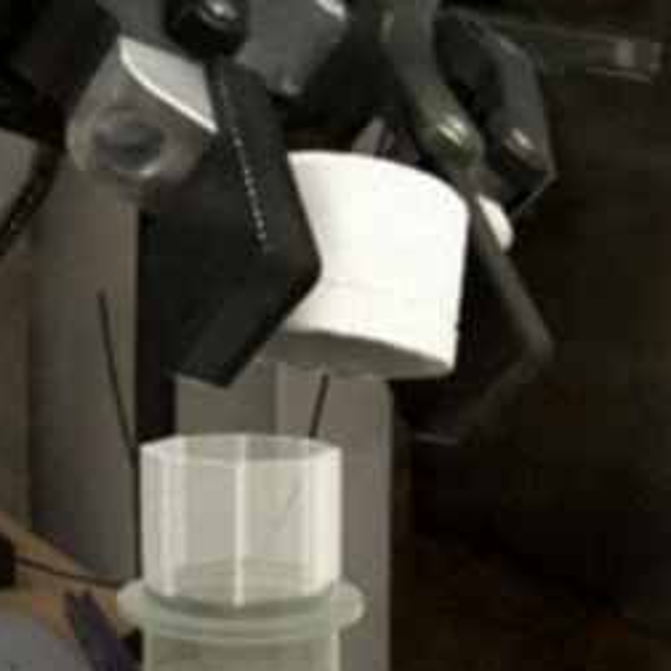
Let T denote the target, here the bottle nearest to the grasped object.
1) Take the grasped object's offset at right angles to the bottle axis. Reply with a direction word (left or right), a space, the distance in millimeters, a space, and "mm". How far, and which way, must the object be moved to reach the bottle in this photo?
left 10.8 mm
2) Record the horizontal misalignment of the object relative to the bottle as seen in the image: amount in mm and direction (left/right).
10.8 mm right
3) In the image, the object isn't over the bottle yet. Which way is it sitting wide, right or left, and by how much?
Right, 10.8 mm
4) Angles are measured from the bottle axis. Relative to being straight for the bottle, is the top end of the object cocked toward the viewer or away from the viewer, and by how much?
Away from the viewer, 11°
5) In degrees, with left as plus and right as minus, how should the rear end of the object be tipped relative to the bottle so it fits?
+9°
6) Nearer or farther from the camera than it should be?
nearer
